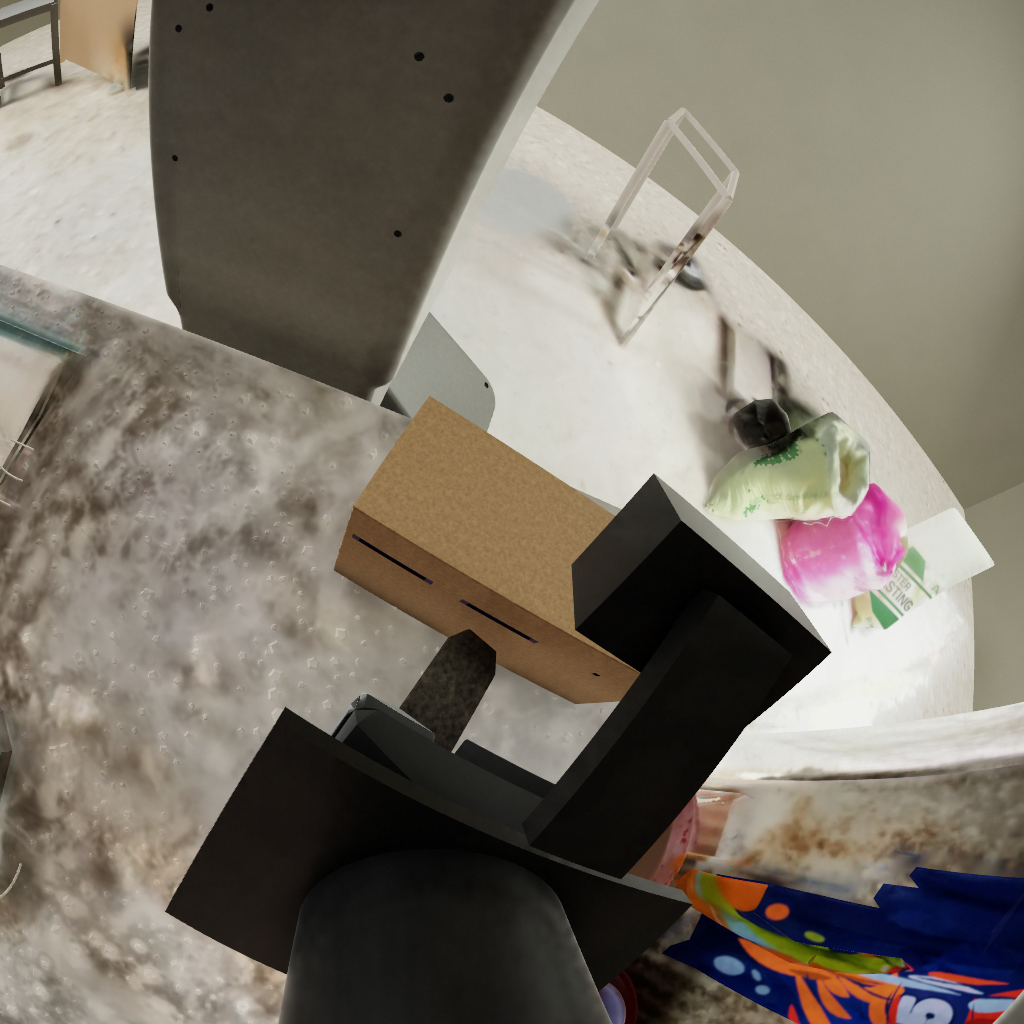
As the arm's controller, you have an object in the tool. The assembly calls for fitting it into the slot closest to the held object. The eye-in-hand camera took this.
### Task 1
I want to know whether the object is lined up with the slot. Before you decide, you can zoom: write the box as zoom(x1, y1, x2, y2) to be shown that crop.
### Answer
zoom(370, 530, 600, 760)
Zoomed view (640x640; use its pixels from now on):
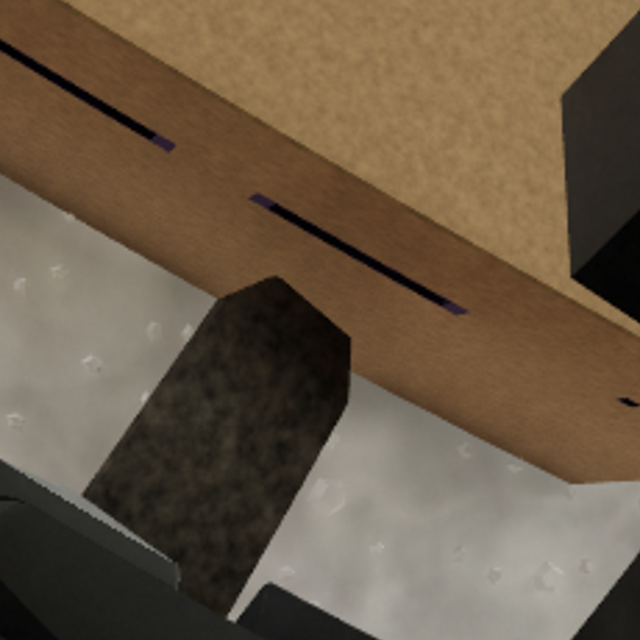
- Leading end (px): (312, 307)
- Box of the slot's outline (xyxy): [267, 203, 452, 306]
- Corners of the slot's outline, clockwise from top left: (267, 208), (275, 203), (452, 302), (441, 306)
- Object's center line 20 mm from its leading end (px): (241, 421)
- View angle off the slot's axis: 72.0 degrees
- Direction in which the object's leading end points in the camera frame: [0.48, -0.73, 0.48]
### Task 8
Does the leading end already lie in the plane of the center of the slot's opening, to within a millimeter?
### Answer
No
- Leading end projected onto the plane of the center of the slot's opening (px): (341, 246)
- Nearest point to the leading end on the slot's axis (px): (332, 317)
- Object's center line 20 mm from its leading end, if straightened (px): (255, 429)
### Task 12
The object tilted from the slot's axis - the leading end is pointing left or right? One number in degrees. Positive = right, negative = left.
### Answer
6.4
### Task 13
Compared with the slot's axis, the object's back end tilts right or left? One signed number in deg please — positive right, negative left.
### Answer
-6.4
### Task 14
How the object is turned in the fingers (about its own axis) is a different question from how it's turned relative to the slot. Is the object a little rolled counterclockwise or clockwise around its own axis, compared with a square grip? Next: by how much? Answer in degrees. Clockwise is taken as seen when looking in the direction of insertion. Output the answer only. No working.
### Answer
17.3 degrees clockwise
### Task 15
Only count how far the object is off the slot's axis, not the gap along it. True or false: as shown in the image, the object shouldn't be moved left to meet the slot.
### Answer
True
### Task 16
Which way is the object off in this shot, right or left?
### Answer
It's off to the left.
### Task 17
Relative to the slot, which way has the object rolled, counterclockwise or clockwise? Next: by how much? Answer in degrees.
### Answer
19.0 degrees clockwise
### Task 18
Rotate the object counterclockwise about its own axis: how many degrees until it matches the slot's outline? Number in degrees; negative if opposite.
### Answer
19.0
